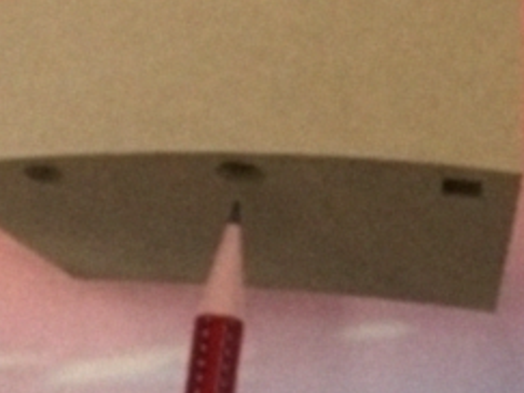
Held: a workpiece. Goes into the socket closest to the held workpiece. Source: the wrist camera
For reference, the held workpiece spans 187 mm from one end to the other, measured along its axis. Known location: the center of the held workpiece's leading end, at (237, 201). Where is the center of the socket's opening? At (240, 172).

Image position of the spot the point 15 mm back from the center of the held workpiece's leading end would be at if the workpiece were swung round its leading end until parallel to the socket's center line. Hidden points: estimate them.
(223, 293)
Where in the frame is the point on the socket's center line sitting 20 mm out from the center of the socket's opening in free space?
(220, 302)
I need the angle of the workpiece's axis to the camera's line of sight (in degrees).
69
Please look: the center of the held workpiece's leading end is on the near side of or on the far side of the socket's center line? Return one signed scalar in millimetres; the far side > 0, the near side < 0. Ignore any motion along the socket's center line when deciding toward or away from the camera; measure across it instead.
+7
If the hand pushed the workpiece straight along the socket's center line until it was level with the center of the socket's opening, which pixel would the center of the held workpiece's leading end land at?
(238, 191)
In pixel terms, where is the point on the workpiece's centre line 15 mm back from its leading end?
(223, 294)
